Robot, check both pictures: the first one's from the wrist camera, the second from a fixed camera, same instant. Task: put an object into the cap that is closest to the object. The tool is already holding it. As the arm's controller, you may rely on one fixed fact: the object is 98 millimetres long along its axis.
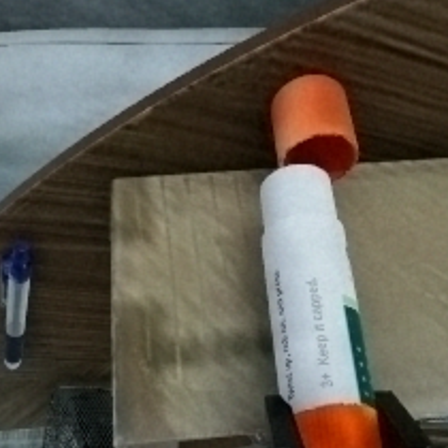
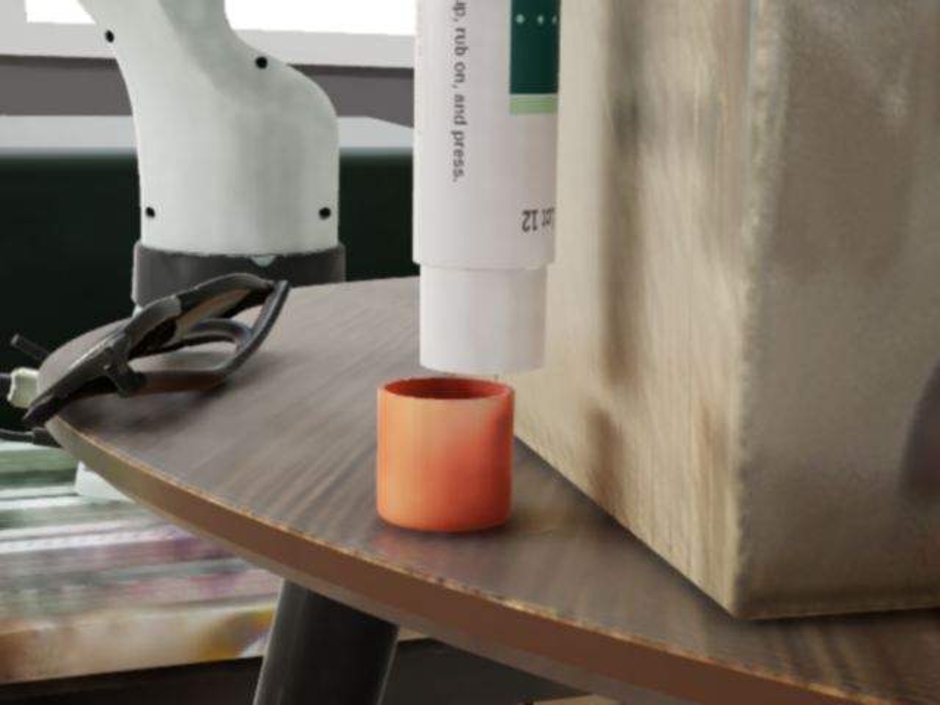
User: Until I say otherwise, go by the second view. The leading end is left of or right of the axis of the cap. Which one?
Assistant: right
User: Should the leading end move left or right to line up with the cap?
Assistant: left
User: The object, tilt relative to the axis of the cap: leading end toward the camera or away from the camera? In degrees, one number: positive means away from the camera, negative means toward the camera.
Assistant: +1
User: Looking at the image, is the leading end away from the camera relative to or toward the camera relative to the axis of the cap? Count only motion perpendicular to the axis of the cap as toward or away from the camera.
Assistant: toward
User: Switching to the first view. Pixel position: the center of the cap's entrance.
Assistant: [318, 161]
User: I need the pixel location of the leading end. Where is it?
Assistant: [295, 188]
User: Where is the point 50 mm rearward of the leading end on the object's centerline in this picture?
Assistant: [315, 323]
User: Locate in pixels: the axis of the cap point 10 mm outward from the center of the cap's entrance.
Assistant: [323, 186]
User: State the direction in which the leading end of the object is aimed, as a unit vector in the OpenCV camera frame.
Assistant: [-0.09, -0.92, 0.38]
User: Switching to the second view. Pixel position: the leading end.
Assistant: [482, 363]
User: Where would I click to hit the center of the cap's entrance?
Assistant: [446, 388]
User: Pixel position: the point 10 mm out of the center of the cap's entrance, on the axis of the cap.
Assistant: [447, 337]
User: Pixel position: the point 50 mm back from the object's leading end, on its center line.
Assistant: [486, 93]
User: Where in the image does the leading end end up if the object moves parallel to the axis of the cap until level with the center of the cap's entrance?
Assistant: [481, 395]
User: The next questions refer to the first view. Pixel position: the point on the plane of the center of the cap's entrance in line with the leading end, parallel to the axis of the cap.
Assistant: [292, 173]
